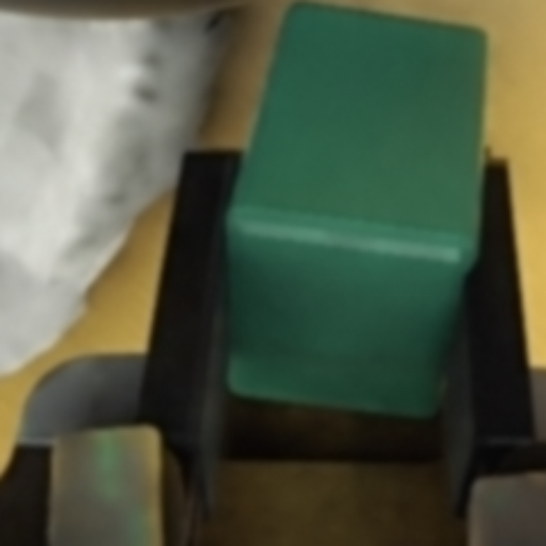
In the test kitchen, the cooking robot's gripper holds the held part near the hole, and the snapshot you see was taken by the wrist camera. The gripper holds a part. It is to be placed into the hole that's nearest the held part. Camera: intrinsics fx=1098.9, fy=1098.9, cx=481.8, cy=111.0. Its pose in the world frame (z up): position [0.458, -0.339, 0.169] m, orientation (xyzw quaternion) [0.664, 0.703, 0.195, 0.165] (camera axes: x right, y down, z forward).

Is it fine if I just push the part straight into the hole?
Not yet. Tilt the part's rear end 5.6° left and 4.3° toward the camera, pivoting on its leading end. Roll it 3.9° counterclockwise, as seen from its rear end. Move the part 2.3 mm left. Then guide it straight in.

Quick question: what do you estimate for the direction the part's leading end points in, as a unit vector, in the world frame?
[0.97, -0.09, -0.25]

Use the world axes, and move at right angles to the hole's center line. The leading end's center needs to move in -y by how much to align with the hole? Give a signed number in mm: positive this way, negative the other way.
2.1

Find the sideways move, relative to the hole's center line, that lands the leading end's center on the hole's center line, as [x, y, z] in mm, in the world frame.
[0.5, -2.1, 1.6]

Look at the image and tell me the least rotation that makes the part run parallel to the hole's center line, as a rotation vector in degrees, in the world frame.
[2, 5, 5]

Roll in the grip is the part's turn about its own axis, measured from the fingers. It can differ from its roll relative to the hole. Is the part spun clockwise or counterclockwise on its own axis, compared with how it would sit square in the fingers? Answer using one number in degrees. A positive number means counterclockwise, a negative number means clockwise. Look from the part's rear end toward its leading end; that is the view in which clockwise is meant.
-5.8

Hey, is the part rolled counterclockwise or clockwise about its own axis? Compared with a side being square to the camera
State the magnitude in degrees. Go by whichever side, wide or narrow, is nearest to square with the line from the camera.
1.9° clockwise

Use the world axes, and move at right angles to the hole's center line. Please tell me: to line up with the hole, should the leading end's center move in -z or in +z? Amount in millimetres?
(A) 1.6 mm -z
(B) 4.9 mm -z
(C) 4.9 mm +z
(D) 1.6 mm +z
D

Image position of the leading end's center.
x=351, y=290

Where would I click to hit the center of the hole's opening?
x=337, y=316

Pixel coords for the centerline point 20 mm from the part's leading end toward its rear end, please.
x=362, y=202

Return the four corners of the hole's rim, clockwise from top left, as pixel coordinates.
x=245, y=191, x=449, y=197, x=447, y=464, x=201, y=460

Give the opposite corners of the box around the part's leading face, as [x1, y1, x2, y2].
[226, 177, 454, 424]

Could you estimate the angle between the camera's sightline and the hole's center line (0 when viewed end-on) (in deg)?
30.7

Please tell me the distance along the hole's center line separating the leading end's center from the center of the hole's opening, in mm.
4.7

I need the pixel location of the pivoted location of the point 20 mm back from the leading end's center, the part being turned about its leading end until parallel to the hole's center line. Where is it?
x=348, y=211

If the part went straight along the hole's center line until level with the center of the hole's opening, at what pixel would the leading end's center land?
x=352, y=307

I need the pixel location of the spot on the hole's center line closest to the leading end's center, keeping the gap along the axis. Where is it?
x=336, y=299
